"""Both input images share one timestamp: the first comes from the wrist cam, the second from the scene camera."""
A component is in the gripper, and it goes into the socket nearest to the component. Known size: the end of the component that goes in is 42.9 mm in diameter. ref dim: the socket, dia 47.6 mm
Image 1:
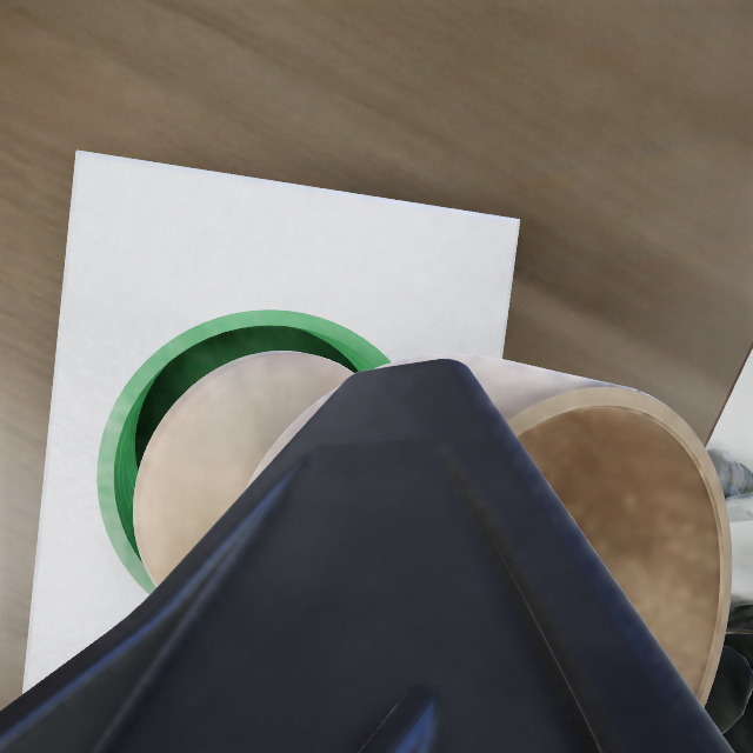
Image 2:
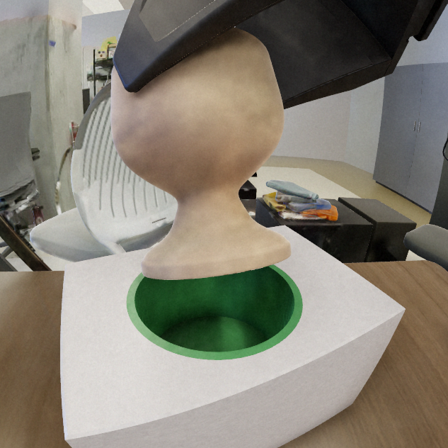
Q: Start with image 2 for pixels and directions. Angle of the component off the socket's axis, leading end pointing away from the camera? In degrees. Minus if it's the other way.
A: -22
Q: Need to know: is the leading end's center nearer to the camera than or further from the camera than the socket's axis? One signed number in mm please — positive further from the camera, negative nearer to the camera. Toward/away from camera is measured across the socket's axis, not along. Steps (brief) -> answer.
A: Leading end at (216, 262), socket at (214, 291)
Gap along the axis ≈ 9.9 mm
Pushed straight in, it lands at (215, 291)
Its miss has a component of 0.3 px nearer to the camera
Scale that way ≈ 2.0 px/mm
Offset = 0.3 / 2.0 = 0.2 mm
=> -0.2
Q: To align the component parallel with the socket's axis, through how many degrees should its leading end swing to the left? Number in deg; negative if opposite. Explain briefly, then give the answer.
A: Leading end at (216, 262)
50 mm back along its center line: (193, 91)
If it were straight, that would be at (221, 68)
The difference has a component of 30.6 px to the left
At about 3.92 px/mm, that's 30.6 / 3.92 = 7.8 mm
Its back end leans asin(7.8 / 50) = 9° that way, so its leading end points to the right
=> 9
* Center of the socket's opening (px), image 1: (271, 475)
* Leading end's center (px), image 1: (273, 491)
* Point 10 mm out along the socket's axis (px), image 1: (276, 489)
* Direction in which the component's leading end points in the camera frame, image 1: [-0.56, -0.12, 0.82]
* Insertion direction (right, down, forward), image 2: [-0.02, 0.87, 0.50]
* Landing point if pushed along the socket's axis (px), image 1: (269, 477)
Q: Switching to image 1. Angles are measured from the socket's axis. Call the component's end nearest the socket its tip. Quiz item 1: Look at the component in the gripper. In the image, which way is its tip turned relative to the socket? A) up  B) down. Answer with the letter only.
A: A
